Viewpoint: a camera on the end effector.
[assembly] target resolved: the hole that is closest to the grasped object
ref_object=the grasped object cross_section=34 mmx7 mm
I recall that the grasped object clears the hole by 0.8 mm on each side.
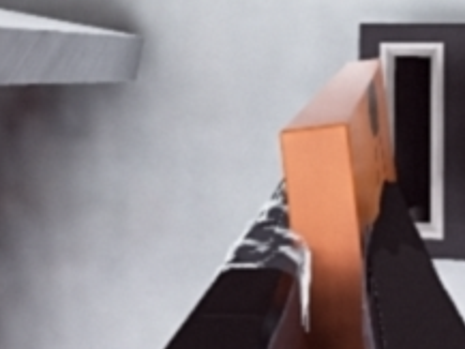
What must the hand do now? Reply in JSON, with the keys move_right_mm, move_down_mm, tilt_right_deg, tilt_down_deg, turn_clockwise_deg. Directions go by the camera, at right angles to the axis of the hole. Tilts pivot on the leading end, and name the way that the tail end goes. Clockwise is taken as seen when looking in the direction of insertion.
{"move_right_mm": 2.7, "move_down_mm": -0.2, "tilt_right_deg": -11, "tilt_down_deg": -5, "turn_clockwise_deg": 7}

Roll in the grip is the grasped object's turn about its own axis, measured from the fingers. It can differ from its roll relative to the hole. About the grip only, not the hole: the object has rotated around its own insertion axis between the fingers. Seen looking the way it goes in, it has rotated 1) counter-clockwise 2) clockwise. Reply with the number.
1

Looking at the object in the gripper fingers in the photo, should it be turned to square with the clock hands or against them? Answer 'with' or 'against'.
with
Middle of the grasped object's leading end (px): (374, 147)
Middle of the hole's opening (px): (410, 138)
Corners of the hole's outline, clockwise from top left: (388, 50), (435, 51), (434, 229), (385, 227)
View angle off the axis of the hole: 12°
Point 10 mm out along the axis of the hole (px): (401, 142)
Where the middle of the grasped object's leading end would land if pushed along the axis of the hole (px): (398, 139)
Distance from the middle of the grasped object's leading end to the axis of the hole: 2.7 mm
